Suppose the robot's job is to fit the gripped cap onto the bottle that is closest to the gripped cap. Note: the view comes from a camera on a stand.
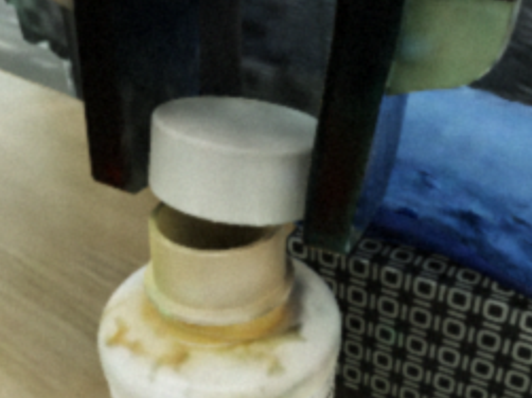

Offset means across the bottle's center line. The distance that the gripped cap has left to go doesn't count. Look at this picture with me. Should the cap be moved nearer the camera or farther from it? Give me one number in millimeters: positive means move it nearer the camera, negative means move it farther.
+1.2 mm
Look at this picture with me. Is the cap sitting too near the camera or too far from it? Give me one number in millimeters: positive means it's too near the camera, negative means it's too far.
-1.2 mm
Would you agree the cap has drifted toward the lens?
No
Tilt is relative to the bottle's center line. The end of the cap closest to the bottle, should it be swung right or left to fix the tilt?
It should be swung right.
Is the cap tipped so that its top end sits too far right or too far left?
right
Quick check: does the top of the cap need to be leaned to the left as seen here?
Yes.
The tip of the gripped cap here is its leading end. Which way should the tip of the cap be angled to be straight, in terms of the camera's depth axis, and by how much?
Away from the camera, 5.9°
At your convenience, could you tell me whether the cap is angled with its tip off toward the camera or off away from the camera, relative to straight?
Toward
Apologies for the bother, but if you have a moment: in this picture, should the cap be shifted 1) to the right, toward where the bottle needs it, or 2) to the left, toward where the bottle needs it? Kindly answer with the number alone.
2
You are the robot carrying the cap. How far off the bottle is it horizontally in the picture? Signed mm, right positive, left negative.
+3.6 mm
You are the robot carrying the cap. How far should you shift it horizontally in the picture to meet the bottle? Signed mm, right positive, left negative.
-3.6 mm
